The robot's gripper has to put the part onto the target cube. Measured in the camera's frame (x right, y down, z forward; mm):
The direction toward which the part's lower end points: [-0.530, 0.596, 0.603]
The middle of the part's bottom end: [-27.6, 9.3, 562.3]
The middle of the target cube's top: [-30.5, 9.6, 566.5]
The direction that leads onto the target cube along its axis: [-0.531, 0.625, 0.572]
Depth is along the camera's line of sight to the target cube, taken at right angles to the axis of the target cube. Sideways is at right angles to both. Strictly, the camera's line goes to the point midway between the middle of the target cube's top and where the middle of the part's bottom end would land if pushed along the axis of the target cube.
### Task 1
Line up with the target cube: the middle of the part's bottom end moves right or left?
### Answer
Left

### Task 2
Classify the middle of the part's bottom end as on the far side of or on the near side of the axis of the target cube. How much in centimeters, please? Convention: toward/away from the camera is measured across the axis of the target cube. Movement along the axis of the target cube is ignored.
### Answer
Near side, 0.23 cm

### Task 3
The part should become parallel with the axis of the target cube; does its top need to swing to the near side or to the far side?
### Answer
Far side
